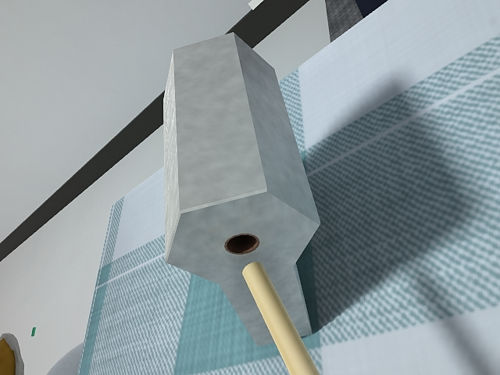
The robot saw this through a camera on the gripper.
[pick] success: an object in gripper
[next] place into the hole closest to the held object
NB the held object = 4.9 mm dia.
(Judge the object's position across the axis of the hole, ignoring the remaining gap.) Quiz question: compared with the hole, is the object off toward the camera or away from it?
Away from it
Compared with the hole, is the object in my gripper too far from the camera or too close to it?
It's too far from the camera.
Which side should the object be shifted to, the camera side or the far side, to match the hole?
The camera side, 5.4 mm.
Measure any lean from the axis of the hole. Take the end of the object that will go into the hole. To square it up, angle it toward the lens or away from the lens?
Toward the lens
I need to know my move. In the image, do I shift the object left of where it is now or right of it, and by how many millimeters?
Left of it, 1.3 mm
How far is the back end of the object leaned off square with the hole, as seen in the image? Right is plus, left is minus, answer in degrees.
15°
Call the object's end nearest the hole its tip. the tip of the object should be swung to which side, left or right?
right
